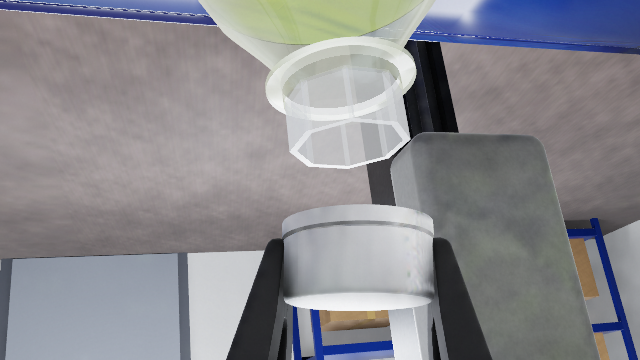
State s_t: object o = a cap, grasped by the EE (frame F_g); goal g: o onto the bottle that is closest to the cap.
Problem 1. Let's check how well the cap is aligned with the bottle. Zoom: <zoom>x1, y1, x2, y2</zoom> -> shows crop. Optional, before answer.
<zoom>210, 60, 500, 350</zoom>
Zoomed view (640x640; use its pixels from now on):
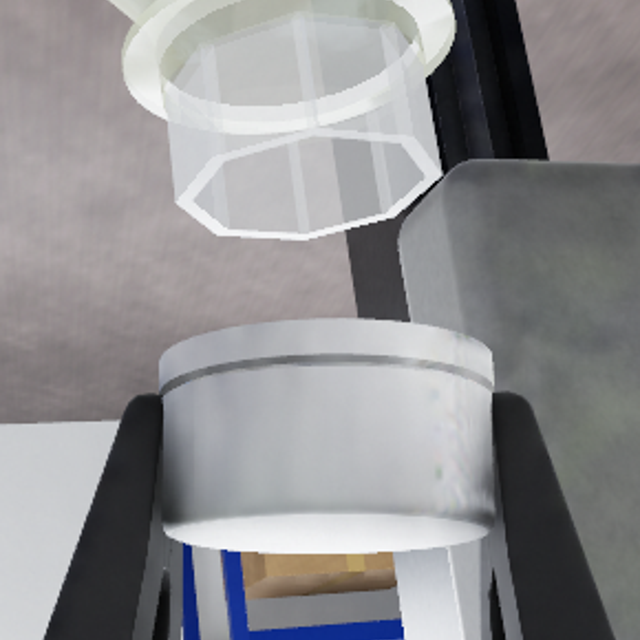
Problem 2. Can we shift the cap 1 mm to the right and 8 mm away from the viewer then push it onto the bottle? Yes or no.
No. That move goes the wrong way. Tilt the cap's tail end 6° to the right and 2° toward the viewer, pivoting on its leading end. Move the cap 1 mm to the right and 8 mm toward the viewer. Then slide it straight on.
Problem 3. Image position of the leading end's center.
(324, 364)
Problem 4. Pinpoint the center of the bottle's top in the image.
(308, 188)
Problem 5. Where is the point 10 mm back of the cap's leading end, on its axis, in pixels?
(327, 470)
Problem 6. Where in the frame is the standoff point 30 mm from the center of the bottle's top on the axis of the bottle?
(353, 511)
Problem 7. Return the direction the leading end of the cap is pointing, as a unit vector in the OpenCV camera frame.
[0.00, -0.95, 0.31]
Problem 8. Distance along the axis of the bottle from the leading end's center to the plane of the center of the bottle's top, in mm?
15 mm
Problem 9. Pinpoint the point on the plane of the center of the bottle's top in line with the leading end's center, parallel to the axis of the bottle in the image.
(305, 221)
